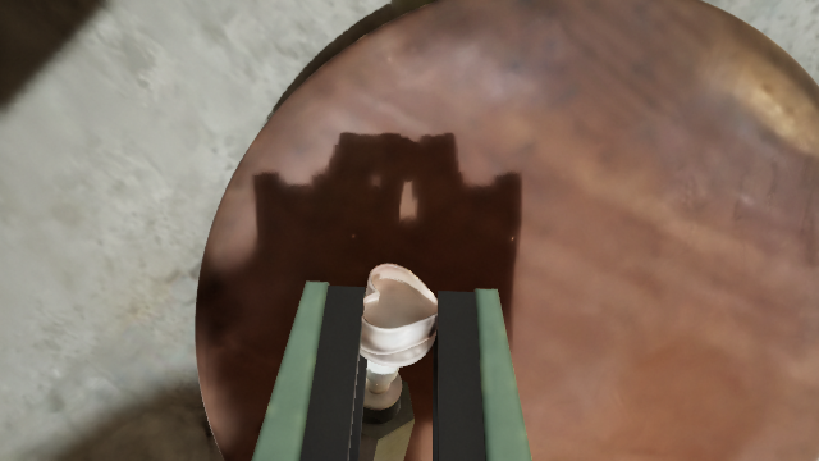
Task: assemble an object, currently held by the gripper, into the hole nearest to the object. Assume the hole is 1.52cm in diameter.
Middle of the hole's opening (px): [373, 400]
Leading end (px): [376, 386]
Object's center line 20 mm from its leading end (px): [385, 350]
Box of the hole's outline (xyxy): [345, 378, 400, 424]
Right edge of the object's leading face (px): [401, 391]
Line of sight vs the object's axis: 25°
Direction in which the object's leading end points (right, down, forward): [-0.16, 0.67, 0.73]
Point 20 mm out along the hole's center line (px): [383, 347]
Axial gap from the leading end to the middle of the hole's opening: 5 mm
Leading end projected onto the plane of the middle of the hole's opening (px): [373, 400]

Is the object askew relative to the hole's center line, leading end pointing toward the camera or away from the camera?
Away

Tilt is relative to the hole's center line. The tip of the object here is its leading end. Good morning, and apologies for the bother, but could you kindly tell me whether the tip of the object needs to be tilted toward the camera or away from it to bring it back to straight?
Toward

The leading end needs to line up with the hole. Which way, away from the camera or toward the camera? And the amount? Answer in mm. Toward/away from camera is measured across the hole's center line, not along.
0 mm
